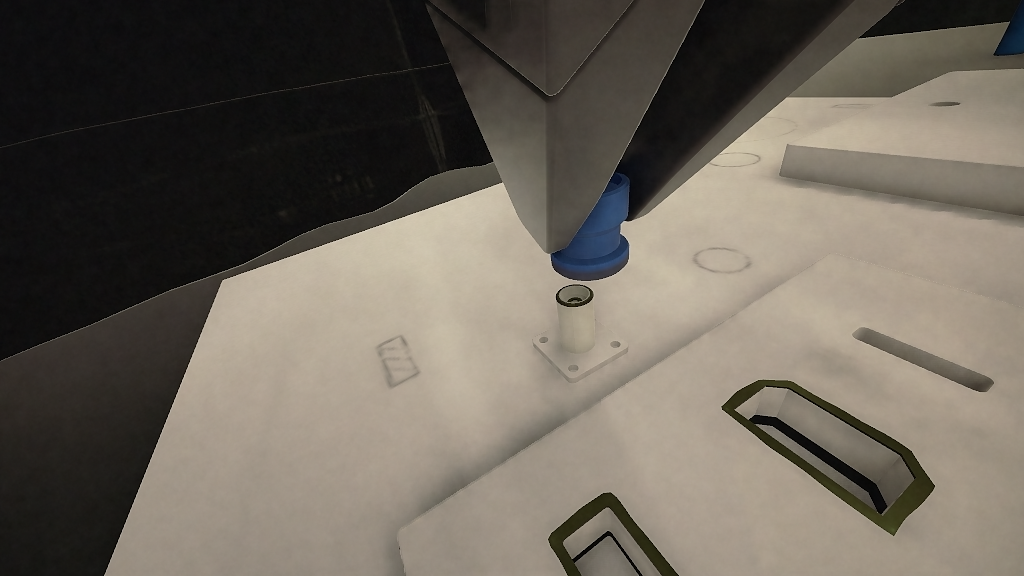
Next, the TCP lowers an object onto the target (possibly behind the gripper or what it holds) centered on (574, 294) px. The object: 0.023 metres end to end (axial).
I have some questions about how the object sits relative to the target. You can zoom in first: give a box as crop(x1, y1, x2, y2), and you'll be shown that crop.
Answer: crop(520, 120, 730, 330)
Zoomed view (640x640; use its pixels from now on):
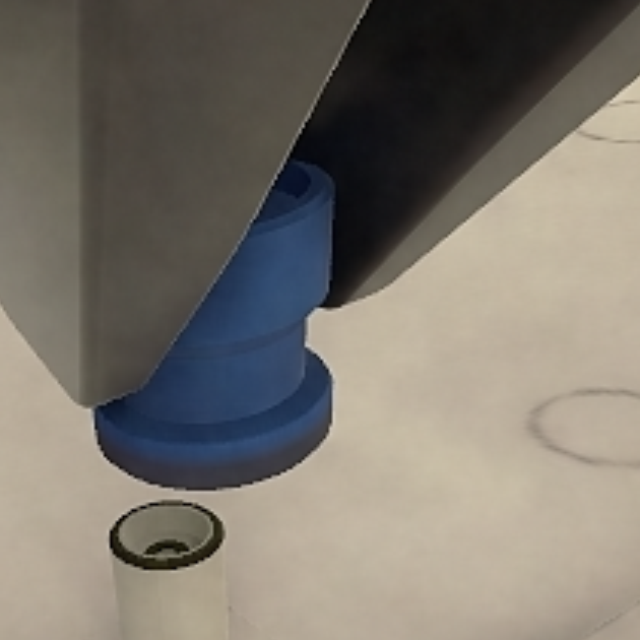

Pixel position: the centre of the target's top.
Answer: (165, 530)

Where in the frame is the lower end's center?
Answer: (211, 430)

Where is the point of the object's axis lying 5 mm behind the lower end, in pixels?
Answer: (208, 359)

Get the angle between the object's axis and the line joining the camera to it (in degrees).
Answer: 58°

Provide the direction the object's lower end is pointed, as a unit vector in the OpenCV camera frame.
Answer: [0.16, 0.81, 0.57]

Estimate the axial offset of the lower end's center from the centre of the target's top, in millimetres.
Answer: 12.2 mm

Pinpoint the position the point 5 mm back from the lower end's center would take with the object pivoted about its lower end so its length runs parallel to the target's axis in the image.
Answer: (207, 359)

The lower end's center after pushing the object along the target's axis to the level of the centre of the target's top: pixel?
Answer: (220, 580)

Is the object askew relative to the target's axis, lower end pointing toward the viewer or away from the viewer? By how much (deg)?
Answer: away, 1°

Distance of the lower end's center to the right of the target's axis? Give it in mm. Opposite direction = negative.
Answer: 3.6

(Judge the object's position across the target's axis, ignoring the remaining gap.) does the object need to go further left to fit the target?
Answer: yes

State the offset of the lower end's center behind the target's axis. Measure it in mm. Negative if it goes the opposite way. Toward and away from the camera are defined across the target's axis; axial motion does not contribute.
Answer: -6.3

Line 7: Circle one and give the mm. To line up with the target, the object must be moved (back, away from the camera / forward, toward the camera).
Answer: Back, away from the camera, 6.3 mm

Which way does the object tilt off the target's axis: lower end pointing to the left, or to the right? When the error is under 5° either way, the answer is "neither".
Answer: neither
